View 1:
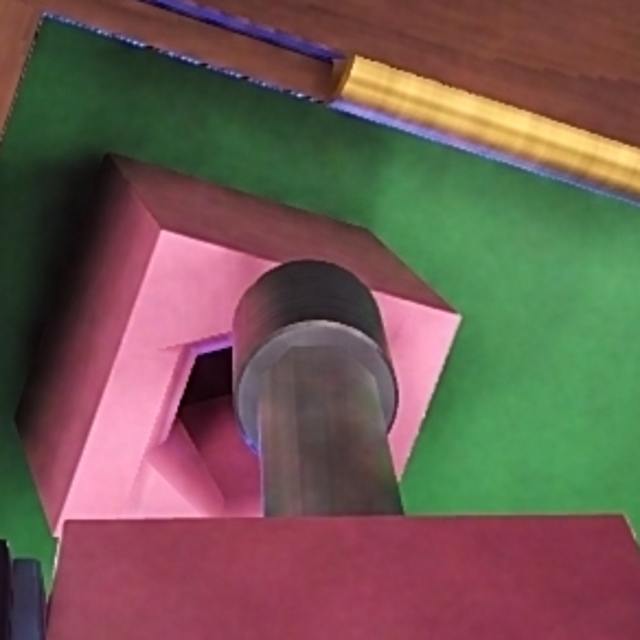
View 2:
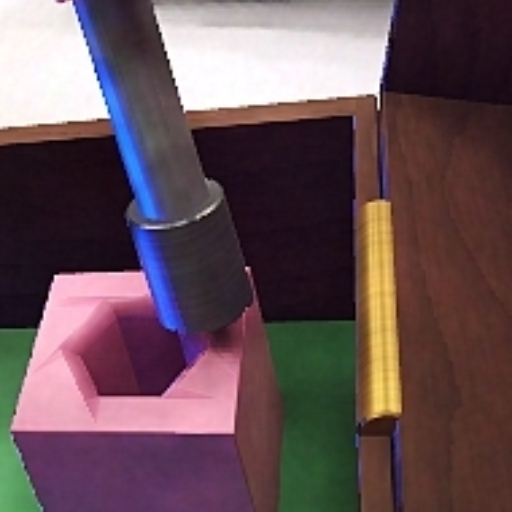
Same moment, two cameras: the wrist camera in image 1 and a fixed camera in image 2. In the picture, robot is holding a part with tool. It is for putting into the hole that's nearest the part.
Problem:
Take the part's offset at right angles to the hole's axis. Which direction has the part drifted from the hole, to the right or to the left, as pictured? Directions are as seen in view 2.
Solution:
It has drifted to the right.
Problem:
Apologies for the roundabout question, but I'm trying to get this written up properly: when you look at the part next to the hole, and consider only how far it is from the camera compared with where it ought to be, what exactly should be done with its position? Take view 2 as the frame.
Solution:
Move it farther from the camera
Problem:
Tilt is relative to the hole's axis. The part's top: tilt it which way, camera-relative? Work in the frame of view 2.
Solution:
Toward the camera.
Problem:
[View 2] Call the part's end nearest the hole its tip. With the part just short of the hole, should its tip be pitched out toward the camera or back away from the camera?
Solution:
Back away from the camera
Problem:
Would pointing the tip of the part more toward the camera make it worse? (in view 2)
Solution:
Yes
